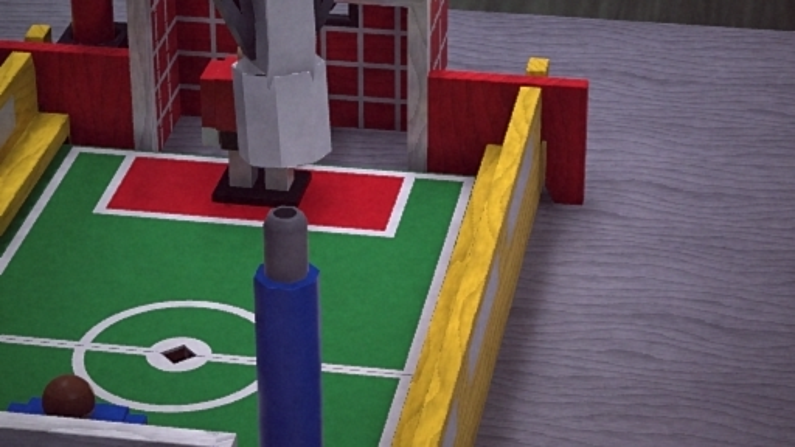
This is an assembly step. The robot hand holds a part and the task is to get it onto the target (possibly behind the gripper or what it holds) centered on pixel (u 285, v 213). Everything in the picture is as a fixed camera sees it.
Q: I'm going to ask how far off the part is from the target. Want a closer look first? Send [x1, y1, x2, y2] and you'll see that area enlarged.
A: [160, 0, 440, 280]
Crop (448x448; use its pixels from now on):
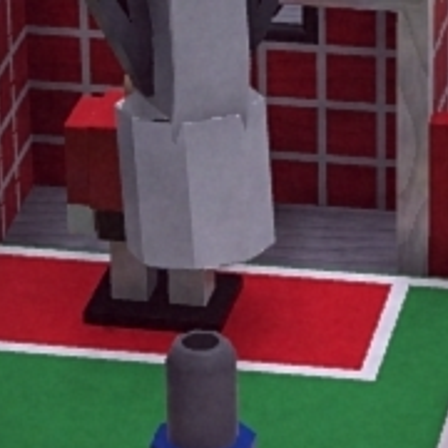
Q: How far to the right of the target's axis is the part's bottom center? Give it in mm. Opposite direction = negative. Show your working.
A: Bottom at [201, 247], target at [200, 341]
Gap along the axis ≈ 12.8 mm
Pushed straight on, it lands at [203, 344]
Its miss has a component of 2.9 px to the right
Scale that way ≈ 8.48 px/mm
Offset = 2.9 / 8.48 = 0.3 mm
=> 0.3
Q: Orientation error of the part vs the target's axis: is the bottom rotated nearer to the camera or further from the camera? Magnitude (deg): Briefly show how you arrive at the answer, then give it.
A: If it were straight, the part would be seen about 63° from end-on
It's seen about 71° from end-on
Its back end leans 71 - 63 = 8° further from the camera, so its bottom points nearer to the camera
=> nearer, 8 degrees
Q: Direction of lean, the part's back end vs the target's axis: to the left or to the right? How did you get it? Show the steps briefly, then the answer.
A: Bottom at [201, 247]
20 mm back along its center line: [188, 82]
If it were straight, that would be at [197, 90]
The difference has a component of 8.6 px to the left
At about 8.76 px/mm, that's 8.6 / 8.76 = 1.0 mm
Its back end leans asin(1.0 / 20) = 3° that way, so its bottom points to the right
=> left
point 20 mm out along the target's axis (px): [196, 189]
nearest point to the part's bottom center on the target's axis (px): [198, 245]
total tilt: 8 degrees
